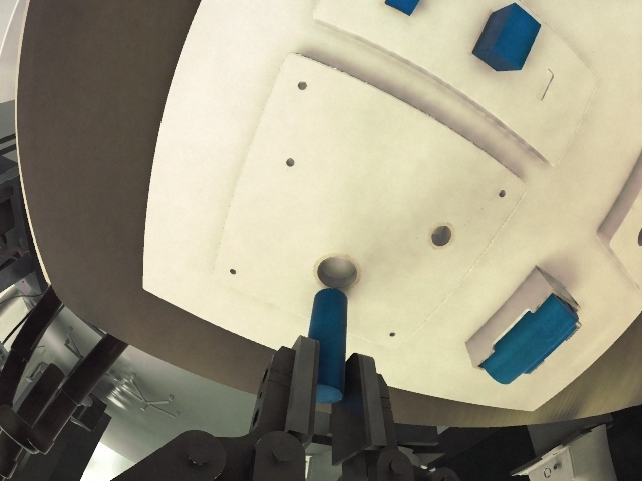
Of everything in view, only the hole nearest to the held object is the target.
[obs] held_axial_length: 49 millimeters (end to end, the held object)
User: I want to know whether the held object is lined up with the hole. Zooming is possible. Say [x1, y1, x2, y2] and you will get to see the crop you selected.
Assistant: [250, 210, 440, 400]
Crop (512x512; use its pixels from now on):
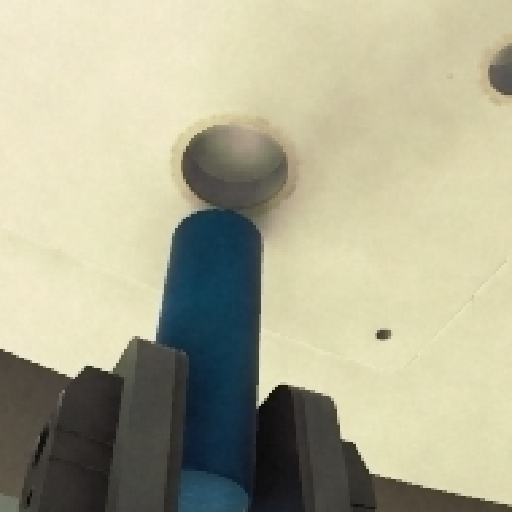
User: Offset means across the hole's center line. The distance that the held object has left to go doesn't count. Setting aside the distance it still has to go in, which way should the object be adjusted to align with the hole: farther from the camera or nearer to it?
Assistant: Nearer
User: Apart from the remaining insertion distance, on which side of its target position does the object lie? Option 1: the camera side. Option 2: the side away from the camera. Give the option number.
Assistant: 2
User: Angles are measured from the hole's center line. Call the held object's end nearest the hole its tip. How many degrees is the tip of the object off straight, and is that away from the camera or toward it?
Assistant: 2°, toward the camera
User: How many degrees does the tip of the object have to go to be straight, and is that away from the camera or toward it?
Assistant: 2°, away from the camera
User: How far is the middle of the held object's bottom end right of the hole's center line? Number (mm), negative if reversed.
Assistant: -1.6
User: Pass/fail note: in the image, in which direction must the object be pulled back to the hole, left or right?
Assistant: Right
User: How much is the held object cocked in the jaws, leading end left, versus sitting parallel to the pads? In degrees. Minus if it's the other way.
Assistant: -1
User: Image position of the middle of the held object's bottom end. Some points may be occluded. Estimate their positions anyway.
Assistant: (217, 241)
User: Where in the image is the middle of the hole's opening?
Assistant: (234, 168)
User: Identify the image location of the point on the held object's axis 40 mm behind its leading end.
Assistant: (199, 440)
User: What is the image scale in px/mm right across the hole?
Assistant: 5.9
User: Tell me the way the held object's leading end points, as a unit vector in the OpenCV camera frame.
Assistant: [0.09, -0.51, 0.85]
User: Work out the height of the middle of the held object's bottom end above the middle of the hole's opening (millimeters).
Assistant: 5.7 mm
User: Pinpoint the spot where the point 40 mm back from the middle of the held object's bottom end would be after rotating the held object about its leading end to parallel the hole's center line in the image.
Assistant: (195, 435)
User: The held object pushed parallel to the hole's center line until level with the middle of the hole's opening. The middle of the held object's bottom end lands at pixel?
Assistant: (220, 220)
